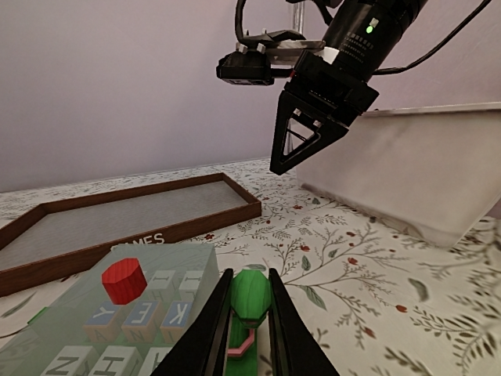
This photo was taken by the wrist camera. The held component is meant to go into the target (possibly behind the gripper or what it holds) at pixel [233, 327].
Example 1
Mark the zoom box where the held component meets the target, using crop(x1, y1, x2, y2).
crop(160, 196, 340, 376)
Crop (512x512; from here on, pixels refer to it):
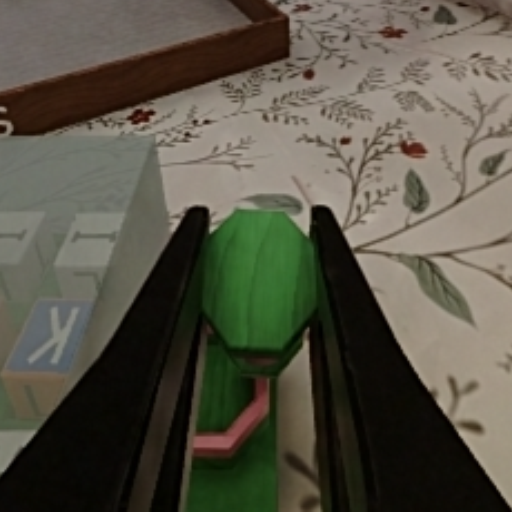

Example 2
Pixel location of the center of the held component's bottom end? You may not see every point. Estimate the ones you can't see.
(261, 325)

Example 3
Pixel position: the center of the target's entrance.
(210, 372)

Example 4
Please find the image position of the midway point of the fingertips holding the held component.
(259, 233)

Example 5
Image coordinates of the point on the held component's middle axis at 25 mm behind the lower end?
(260, 310)

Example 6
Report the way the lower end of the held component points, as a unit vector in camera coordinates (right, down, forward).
[0.02, 0.69, 0.73]

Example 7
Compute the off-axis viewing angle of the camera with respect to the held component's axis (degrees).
7

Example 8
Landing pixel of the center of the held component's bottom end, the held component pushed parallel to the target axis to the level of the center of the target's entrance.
(263, 351)

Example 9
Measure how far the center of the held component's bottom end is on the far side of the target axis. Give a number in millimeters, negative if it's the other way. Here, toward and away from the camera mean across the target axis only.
2.6

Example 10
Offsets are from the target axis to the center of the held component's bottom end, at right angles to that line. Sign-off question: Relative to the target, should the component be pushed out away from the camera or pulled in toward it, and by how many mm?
In toward the camera, 2.6 mm

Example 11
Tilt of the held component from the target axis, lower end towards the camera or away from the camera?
Away

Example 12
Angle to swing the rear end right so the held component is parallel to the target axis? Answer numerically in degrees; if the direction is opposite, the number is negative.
2

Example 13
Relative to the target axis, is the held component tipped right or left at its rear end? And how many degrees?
2° left
